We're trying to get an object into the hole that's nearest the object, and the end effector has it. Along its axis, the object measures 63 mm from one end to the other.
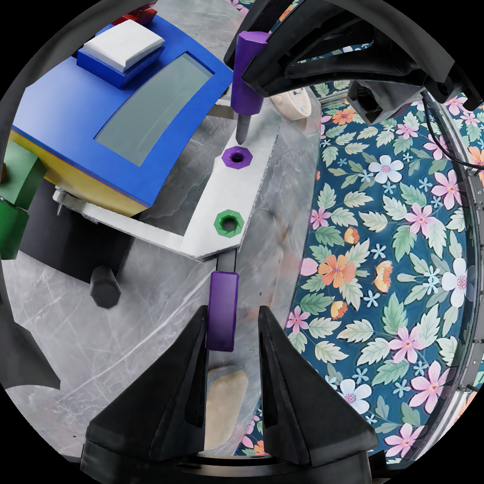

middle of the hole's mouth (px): x=237, y=157
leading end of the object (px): x=240, y=143
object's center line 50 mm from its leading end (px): x=253, y=65
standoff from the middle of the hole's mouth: 0.72 cm
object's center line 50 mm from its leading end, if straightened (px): x=242, y=60
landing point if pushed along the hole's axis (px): x=239, y=151

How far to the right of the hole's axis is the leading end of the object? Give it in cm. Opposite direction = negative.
0.15

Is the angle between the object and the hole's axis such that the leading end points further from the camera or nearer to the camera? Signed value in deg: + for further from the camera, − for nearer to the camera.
5.1

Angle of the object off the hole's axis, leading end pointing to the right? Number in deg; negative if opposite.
-4.6

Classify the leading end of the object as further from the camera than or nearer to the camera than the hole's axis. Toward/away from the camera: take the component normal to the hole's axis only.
further

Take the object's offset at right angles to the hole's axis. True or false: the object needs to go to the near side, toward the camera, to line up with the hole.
True
